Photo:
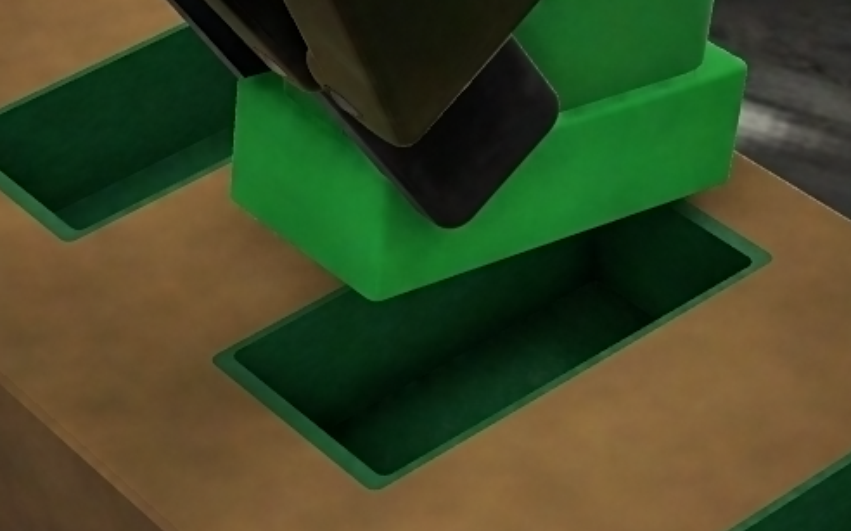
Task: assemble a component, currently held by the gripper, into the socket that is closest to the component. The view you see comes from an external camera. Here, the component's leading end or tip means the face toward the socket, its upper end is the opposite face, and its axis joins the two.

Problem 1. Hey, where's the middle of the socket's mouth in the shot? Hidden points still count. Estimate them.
(495, 308)
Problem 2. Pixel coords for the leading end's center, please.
(483, 188)
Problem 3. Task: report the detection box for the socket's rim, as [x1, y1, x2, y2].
[229, 158, 756, 478]
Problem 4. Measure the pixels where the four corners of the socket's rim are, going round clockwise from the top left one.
(229, 355), (593, 158), (756, 261), (383, 478)
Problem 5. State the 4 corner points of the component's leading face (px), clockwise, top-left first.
(225, 196), (579, 88), (732, 181), (373, 304)
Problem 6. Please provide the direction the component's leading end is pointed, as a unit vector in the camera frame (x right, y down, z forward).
[-0.08, 0.86, 0.50]
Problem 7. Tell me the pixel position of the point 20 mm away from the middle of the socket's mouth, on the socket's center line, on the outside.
(490, 186)
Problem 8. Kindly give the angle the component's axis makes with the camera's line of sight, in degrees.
61
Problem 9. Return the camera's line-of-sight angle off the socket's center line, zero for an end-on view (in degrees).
51
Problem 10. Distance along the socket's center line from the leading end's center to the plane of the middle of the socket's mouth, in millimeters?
10.2 mm
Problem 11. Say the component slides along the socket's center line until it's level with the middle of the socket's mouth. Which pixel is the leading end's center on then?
(486, 249)
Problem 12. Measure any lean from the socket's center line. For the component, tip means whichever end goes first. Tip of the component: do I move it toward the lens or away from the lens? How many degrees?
Away from the lens, 7°
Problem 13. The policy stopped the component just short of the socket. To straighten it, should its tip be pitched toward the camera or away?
Its tip should be pitched away from the camera.
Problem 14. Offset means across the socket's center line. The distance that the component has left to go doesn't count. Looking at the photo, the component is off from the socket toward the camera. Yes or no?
No
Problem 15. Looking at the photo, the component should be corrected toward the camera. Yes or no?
Yes
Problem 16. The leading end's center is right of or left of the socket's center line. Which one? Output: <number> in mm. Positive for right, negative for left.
-0.8
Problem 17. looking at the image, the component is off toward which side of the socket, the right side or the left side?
the left side
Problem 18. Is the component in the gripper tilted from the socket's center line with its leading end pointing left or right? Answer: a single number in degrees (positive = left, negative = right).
+8
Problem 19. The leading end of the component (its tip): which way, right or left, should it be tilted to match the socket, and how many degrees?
Right, 8°
